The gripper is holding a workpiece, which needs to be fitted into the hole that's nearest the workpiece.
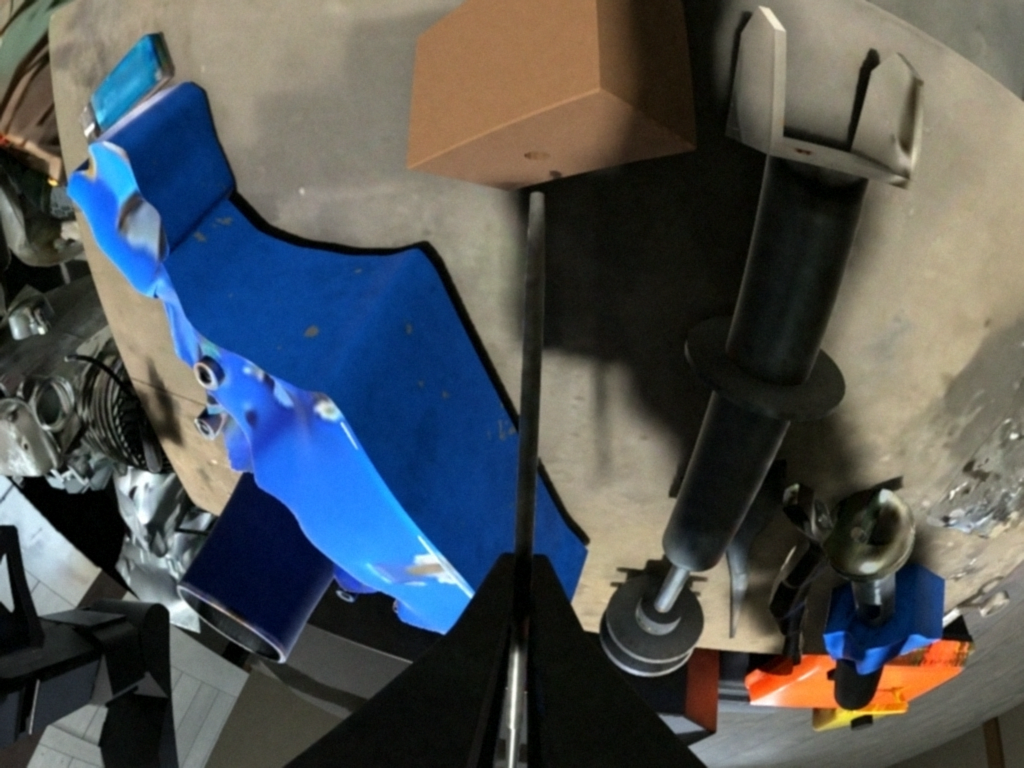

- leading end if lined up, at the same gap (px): [536, 197]
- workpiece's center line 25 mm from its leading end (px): [533, 305]
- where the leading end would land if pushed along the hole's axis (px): [538, 152]
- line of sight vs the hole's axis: 70.4 deg
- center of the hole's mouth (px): [537, 155]
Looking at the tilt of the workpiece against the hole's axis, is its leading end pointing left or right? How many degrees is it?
0.7 deg right
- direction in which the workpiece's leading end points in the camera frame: [0.04, -1.00, -0.03]
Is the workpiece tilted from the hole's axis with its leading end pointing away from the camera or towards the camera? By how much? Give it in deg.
5.6 deg away
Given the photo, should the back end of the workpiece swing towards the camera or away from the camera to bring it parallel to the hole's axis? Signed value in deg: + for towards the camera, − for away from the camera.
-5.6
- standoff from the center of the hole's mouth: 10 mm
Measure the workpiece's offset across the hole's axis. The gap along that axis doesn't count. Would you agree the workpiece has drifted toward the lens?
Yes
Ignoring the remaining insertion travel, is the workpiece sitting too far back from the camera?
No.
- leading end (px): [537, 194]
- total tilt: 5.6 deg
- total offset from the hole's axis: 3 mm
